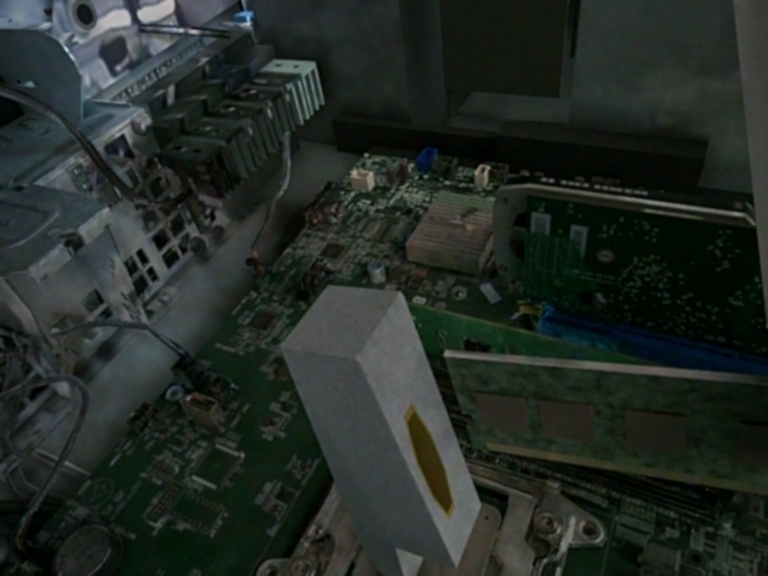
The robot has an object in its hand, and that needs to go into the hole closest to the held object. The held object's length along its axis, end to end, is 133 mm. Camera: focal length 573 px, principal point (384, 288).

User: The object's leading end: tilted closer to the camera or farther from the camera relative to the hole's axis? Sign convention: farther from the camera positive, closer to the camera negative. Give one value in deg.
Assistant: -4
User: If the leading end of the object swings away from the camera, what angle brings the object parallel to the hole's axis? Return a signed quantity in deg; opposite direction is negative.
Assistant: 4
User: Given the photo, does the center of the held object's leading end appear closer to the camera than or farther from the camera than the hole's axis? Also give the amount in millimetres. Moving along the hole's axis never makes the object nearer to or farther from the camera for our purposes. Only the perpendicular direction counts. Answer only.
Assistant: 5.3 mm closer
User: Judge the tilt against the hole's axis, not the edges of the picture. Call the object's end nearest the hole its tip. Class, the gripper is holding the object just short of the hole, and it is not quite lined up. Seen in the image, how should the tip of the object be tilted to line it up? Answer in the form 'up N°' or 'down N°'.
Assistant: up 4°
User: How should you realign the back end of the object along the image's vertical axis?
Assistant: Tilt it down
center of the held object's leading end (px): (460, 402)
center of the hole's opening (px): (431, 466)
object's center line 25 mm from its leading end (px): (579, 417)
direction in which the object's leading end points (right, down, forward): [-0.89, -0.03, 0.46]
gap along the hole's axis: 6.2 mm
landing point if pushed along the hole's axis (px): (435, 397)
